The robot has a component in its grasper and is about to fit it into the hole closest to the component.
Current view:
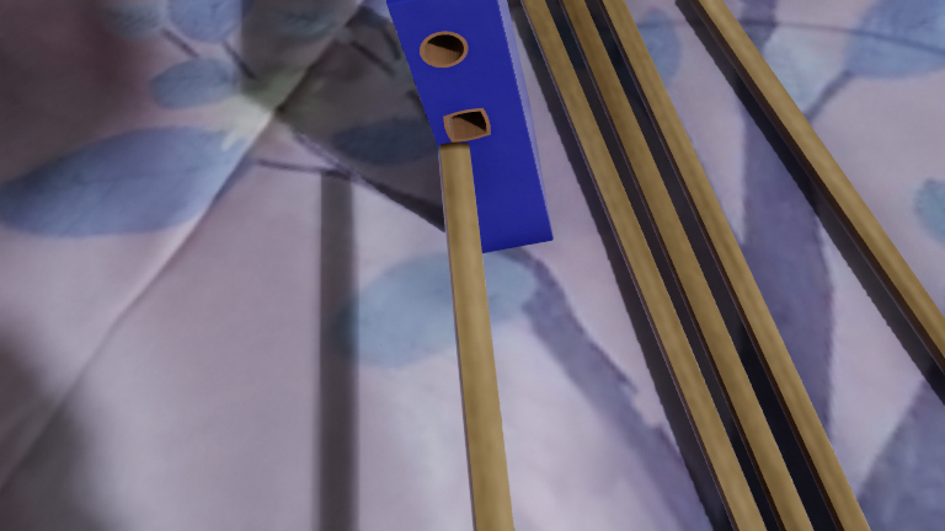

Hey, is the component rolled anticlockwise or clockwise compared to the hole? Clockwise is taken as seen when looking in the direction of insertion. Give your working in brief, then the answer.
Across its leading end, its midline runs from (438, 150) to (469, 149)
Matched to the hole, that would run from (438, 153) to (469, 146)
So it's rolled about 13° clockwise
So: clockwise
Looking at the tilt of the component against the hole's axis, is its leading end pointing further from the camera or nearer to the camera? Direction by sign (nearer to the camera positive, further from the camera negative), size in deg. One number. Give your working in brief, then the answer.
If it were straight, the component would be seen about 49° from end-on
It's seen about 48° from end-on
Its tail end leans 49 - 48 = 1° nearer to the camera, so its leading end points further from the camera
So: -1
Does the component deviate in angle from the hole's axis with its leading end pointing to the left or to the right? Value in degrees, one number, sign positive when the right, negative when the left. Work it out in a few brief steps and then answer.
Leading end at (453, 150)
50 mm back along its center line: (478, 388)
If it were straight, that would be at (480, 391)
The difference has a component of 1.3 px to the left
At about 6.41 px/mm, that's 1.3 / 6.41 = 0.2 mm
Its tail end leans asin(0.2 / 50) = 0° that way
So: 0
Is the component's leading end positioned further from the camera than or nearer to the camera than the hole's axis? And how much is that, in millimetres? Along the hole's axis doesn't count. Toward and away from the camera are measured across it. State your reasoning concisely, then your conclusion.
Leading end at (453, 150), hole at (467, 125)
Gap along the axis ≈ 8.9 mm
Pushed straight in, it lands at (449, 114)
Its miss has a component of 13.0 px nearer to the camera
Scale that way ≈ 3.57 px/mm
Offset = 13.0 / 3.57 = 3.6 mm
So: 3.6 mm nearer
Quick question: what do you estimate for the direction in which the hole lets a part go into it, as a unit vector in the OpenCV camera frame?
[-0.09, -0.82, 0.56]
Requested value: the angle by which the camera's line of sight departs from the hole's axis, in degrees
48
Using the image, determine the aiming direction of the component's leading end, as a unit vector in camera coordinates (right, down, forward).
[-0.09, -0.81, 0.58]
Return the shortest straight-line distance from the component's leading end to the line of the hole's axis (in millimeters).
4.8
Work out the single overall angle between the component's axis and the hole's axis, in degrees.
2
